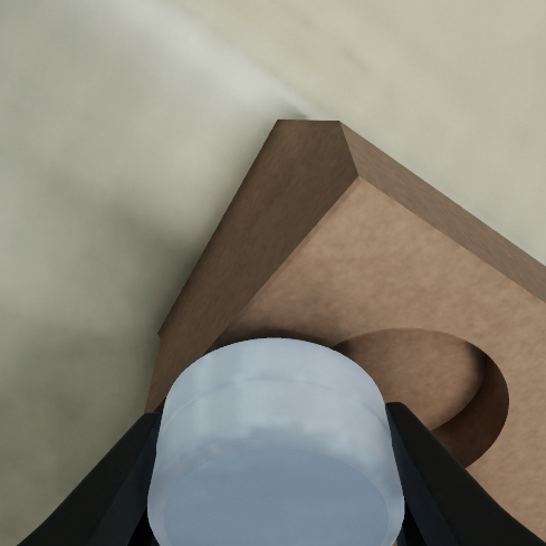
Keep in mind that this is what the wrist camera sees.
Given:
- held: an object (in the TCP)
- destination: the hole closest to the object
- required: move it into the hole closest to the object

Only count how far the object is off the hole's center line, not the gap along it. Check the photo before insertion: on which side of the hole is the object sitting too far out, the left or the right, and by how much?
The left, 23 mm

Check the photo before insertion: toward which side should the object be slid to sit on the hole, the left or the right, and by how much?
The right, 23 mm

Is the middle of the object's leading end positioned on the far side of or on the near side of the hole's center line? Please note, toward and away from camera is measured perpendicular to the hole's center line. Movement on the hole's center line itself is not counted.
Near side
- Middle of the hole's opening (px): [394, 416]
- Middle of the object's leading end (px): [274, 421]
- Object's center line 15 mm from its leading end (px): [275, 495]
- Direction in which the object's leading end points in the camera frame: [0.01, -0.46, 0.89]
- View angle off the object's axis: 49°
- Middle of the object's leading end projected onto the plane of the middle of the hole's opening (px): [273, 409]
